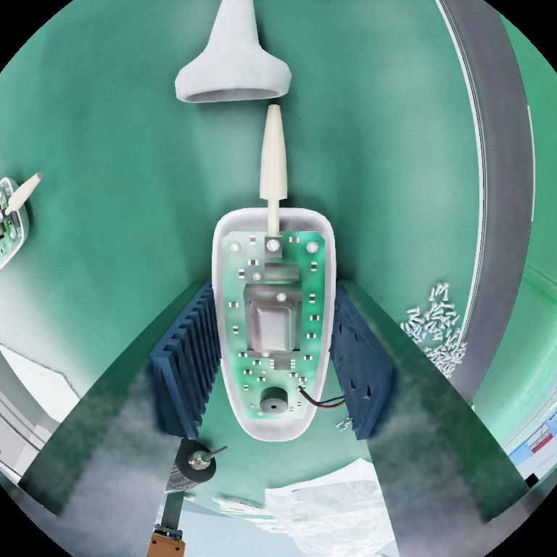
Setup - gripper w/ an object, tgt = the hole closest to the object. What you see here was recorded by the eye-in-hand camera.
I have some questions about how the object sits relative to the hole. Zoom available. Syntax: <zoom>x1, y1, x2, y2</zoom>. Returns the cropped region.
<zoom>160, 0, 400, 240</zoom>
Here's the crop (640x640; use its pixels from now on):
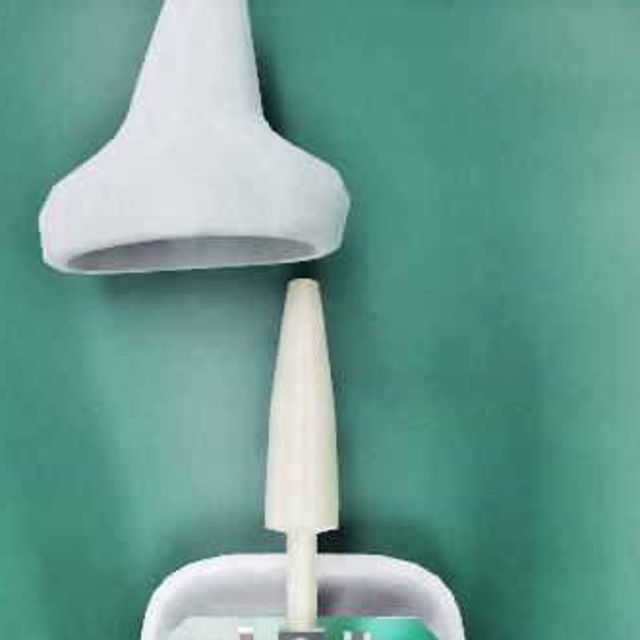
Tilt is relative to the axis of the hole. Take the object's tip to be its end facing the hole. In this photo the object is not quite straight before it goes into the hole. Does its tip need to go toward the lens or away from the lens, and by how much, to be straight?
Toward the lens, 9°
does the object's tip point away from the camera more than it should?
yes
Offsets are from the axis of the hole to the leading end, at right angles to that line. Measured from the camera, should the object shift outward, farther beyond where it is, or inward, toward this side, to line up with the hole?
Inward
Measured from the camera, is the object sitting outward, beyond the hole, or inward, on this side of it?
Outward
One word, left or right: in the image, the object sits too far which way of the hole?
right
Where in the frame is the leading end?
(303, 283)
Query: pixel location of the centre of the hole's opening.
(187, 252)
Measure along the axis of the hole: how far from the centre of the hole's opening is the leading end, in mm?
1.6 mm
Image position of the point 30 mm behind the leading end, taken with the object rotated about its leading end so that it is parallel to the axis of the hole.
(296, 579)
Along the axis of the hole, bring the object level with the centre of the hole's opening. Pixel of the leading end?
(303, 268)
